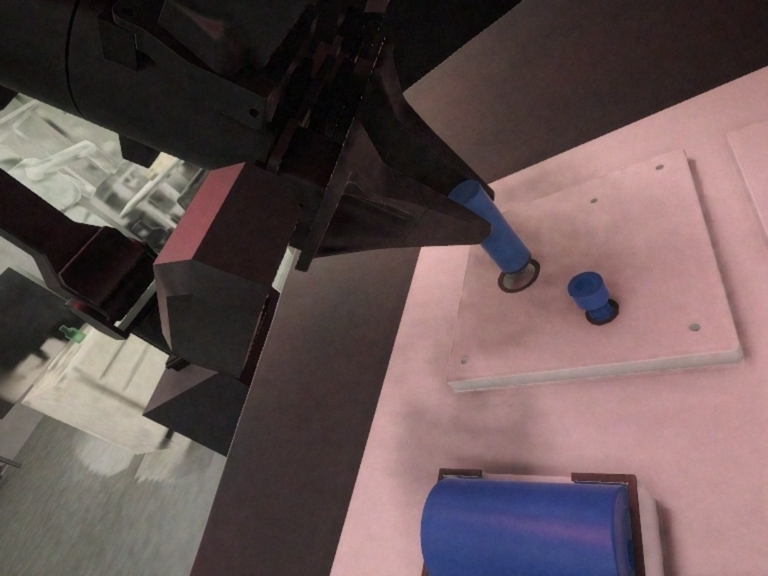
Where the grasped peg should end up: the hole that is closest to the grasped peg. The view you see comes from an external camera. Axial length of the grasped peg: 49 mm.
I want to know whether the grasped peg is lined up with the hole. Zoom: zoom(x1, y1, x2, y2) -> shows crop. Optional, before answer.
zoom(450, 160, 610, 320)
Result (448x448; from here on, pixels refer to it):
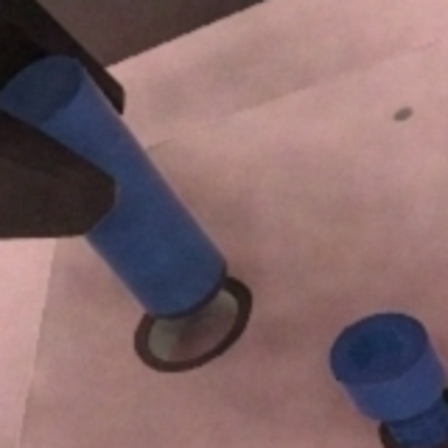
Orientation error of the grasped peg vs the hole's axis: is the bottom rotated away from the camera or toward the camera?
away
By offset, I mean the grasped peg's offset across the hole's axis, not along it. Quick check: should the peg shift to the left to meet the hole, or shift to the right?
It should shift to the left.
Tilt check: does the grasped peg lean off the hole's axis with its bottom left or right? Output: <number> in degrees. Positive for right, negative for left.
1.9
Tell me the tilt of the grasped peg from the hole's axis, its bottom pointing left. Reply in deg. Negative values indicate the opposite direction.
-1.9
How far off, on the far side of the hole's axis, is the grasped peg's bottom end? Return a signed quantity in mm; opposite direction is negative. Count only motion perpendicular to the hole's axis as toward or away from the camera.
-0.8
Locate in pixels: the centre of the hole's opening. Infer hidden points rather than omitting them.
(190, 323)
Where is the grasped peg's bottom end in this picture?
(184, 283)
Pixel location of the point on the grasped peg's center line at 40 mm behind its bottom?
(66, 134)
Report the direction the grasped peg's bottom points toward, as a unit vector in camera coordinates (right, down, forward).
[0.63, 0.54, 0.56]
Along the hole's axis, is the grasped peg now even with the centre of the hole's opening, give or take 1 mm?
no
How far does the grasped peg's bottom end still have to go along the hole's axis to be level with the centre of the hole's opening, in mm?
9.0 mm
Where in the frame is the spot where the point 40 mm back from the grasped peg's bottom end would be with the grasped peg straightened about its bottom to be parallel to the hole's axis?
(67, 120)
